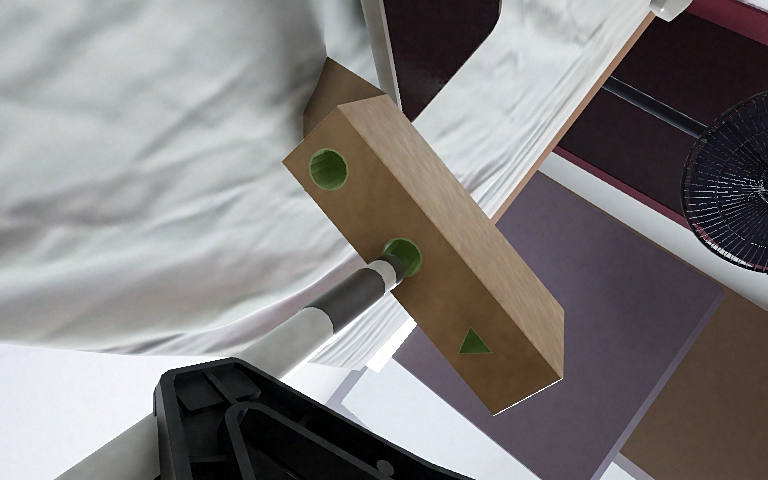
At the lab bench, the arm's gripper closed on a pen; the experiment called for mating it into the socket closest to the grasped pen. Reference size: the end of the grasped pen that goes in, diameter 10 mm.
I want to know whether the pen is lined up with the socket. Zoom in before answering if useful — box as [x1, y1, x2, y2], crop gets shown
[330, 210, 460, 340]
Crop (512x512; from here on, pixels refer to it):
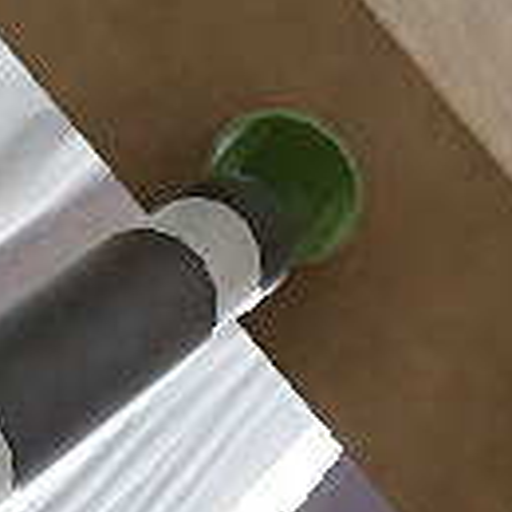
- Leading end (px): (236, 231)
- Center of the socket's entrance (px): (282, 188)
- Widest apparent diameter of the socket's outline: 154 px
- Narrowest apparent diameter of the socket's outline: 136 px
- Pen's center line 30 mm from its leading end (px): (67, 362)
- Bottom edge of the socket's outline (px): (281, 260)
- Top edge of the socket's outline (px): (282, 115)
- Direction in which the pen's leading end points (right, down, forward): [0.35, -0.22, 0.91]
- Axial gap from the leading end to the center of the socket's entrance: 3 mm

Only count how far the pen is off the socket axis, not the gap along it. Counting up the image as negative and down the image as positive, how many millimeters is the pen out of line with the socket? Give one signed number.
+3 mm

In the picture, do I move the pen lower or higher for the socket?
Move it higher in the picture.

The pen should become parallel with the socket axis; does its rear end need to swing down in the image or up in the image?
Down

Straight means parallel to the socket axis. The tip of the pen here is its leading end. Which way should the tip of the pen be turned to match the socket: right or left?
Left

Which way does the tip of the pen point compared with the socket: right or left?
Right
